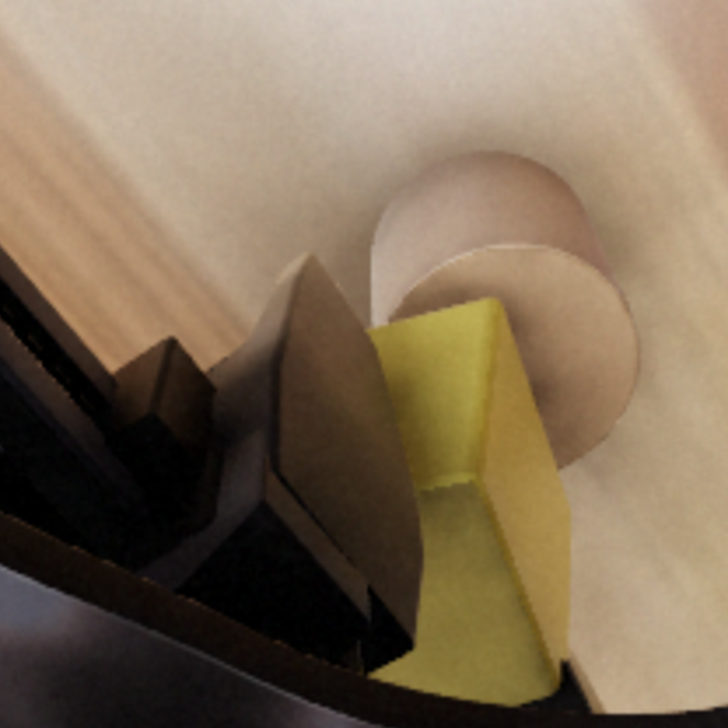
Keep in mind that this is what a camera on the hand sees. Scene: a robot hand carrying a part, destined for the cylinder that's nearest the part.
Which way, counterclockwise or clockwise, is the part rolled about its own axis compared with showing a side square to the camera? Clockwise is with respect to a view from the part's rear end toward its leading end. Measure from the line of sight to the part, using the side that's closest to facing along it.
counterclockwise
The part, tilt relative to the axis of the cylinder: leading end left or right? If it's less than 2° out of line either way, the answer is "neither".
right
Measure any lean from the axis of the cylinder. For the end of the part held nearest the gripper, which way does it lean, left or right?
left
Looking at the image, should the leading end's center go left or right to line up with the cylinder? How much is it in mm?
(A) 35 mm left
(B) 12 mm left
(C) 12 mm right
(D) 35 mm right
C
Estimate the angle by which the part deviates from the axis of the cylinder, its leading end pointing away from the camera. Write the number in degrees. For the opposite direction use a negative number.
-4
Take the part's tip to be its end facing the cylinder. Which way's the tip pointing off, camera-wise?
Toward the camera.
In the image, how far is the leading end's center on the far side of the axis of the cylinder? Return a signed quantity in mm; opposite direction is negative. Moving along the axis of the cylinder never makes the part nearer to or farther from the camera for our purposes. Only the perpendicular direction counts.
3
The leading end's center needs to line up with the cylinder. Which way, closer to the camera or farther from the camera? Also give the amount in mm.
3 mm closer
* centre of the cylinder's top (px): (507, 372)
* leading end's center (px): (401, 439)
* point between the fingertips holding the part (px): (358, 505)
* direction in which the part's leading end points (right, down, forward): [0.14, -0.64, 0.75]
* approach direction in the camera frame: [-0.01, -0.57, 0.82]
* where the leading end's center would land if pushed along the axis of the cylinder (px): (399, 412)
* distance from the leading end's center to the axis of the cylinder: 12 mm
